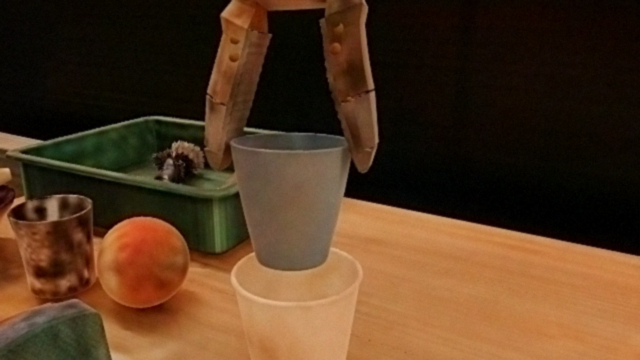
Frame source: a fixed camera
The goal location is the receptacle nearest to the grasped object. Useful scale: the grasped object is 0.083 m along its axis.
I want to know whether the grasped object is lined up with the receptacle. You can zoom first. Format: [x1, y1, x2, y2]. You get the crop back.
[200, 120, 430, 350]
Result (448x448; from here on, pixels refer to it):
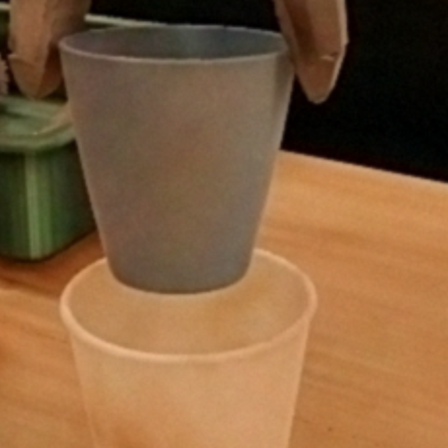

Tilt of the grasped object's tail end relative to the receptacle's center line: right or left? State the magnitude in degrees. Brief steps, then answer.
Leading end at (179, 272)
50 mm back along its center line: (179, 134)
If it were straight, that would be at (177, 138)
The difference has a component of 2.0 px right
At about 2.93 px/mm, that's 2.0 / 2.93 = 0.7 mm
Its tail end leans asin(0.7 / 50) = 1° that way, so its leading end points left
=> 1 deg right

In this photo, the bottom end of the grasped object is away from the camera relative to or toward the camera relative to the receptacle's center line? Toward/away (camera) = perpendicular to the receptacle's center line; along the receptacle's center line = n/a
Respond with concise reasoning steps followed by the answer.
Leading end at (179, 272), receptacle at (189, 293)
Gap along the axis ≈ 4.6 mm
Pushed straight in, it lands at (179, 283)
Its miss has a component of 9.3 px away from the camera
Scale that way ≈ 1.29 px/mm
Offset = 9.3 / 1.29 = 7.2 mm
=> Away

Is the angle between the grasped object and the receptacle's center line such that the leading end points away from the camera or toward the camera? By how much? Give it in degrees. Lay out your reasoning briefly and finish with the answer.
Leading end at (179, 272)
50 mm back along its center line: (179, 134)
If it were straight, that would be at (177, 138)
The difference has a component of 4.7 px away from the camera
At about 0.95 px/mm, that's 4.7 / 0.95 = 4.9 mm
Its tail end leans asin(4.9 / 50) = 6° that way, so its leading end points toward the camera
=> 6 deg toward

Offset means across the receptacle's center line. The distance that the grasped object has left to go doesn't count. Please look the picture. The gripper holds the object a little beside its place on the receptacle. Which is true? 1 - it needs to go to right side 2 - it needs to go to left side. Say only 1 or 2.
1

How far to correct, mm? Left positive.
-3.5 mm
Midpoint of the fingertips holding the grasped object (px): (178, 100)
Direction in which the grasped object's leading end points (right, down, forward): [-0.01, 0.98, 0.21]
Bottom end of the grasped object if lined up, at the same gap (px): (189, 281)
